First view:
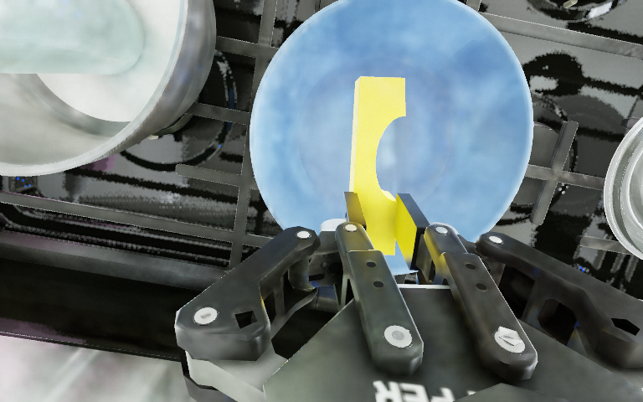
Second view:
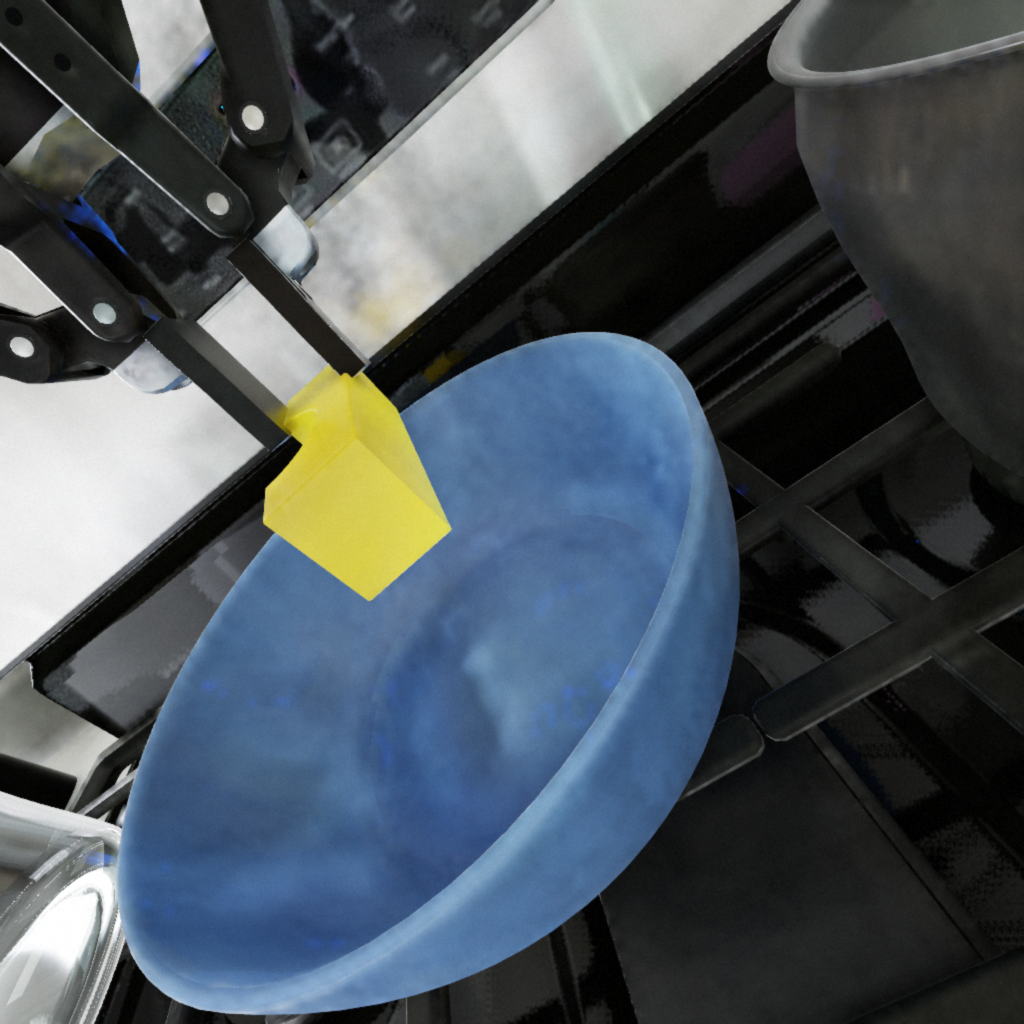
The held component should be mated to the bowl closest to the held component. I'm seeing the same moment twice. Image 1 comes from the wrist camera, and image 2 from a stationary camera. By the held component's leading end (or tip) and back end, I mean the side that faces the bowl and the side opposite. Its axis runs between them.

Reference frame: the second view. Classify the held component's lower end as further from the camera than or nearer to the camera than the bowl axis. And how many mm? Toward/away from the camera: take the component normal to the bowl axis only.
7.2 mm further

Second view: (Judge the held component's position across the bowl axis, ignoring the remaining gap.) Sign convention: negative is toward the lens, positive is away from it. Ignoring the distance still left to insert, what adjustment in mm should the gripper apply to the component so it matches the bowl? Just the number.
-7.2

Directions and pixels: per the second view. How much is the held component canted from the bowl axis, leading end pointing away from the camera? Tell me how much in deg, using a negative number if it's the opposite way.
0

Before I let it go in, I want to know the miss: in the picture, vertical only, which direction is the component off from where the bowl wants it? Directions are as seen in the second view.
Up
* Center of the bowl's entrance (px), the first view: (390, 145)
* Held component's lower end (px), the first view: (371, 164)
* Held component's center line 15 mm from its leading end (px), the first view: (375, 168)
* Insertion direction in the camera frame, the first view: [0.00, -0.24, 0.97]
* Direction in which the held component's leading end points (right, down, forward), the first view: [0.00, -0.24, 0.97]
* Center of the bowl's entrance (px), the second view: (378, 551)
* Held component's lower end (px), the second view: (384, 481)
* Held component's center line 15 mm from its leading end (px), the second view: (341, 442)
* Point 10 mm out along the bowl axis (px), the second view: (349, 527)
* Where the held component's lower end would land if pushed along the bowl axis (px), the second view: (407, 503)
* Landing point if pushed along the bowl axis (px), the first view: (368, 163)
